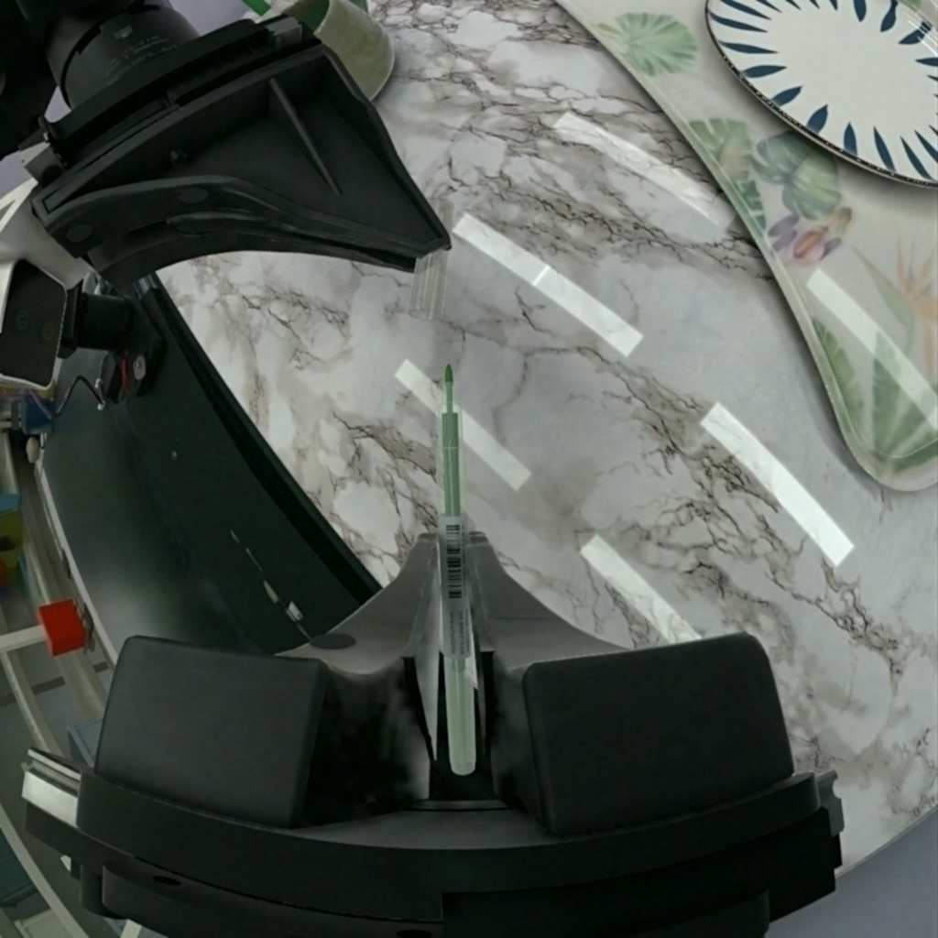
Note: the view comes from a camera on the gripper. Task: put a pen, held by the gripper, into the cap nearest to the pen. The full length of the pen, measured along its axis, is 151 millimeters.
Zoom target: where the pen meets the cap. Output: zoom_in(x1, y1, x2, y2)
zoom_in(340, 270, 520, 450)
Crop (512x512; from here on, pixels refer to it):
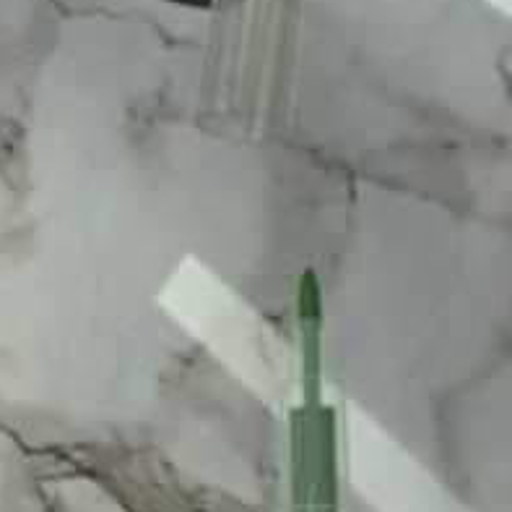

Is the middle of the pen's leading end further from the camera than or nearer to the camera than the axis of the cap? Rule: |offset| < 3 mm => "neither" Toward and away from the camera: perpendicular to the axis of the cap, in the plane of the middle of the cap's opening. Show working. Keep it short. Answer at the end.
Leading end at (308,266), cap at (240,128)
Gap along the axis ≈ 12.4 mm
Pushed straight in, it lands at (320,162)
Its miss has a component of 24.7 px further from the camera
Scale that way ≈ 2.77 px/mm
Offset = 24.7 / 2.77 = 8.9 mm
=> Further

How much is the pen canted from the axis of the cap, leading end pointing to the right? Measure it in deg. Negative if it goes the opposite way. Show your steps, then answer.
Leading end at (308,266)
20 mm back along its center line: (313,443)
If it were straight, that would be at (289,442)
The difference has a component of 24.5 px to the right
At about 8.96 px/mm, that's 24.5 / 8.96 = 2.7 mm
Its back end leans asin(2.7 / 20) = 8° that way, so its leading end points to the left
=> -8

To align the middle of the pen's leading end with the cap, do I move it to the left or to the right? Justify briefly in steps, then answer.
Leading end at (308,266), cap at (240,128)
Gap along the axis ≈ 12.4 mm
Pushed straight in, it lands at (320,162)
Its miss has a component of 84.0 px to the right
Scale that way ≈ 9.0 px/mm
Offset = 84.0 / 9.0 = 9.3 mm
=> Left

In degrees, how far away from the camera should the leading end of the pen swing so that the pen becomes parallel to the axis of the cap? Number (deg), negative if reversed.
3

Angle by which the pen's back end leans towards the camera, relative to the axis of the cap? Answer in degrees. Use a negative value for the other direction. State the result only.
-3

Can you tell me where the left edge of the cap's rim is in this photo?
(200,124)

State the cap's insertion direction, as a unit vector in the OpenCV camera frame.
[0.10, -0.99, 0.00]

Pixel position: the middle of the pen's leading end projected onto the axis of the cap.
(226,238)

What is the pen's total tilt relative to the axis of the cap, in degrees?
8 deg
